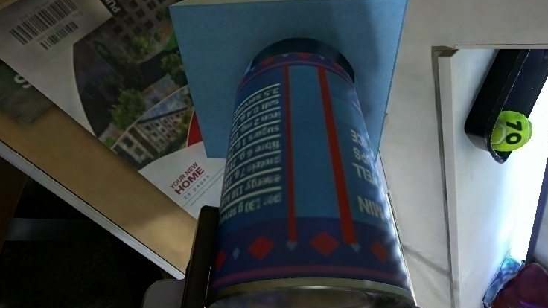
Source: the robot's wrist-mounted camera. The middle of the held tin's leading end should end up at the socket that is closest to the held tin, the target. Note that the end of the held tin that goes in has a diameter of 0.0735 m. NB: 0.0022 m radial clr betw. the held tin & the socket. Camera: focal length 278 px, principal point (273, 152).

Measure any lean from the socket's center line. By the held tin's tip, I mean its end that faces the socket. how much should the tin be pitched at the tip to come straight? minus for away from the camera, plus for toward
-14°
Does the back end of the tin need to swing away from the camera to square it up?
No
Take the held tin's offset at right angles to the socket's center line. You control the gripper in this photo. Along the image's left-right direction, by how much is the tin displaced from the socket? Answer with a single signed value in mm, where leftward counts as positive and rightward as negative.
+1.6 mm
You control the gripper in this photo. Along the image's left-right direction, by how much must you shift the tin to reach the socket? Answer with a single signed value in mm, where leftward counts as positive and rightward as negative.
-1.6 mm
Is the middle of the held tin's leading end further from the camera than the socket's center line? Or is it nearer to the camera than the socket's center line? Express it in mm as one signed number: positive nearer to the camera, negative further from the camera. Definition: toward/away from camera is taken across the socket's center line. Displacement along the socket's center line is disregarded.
3.4
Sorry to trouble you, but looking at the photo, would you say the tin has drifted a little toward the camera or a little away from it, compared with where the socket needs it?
toward
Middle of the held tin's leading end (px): (294, 104)
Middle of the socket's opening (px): (298, 97)
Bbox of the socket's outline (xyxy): [242, 37, 357, 145]
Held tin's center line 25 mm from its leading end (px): (296, 134)
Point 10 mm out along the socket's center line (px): (297, 104)
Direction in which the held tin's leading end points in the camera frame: [0.01, -0.78, 0.62]
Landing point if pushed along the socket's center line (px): (296, 92)
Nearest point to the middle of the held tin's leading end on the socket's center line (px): (296, 110)
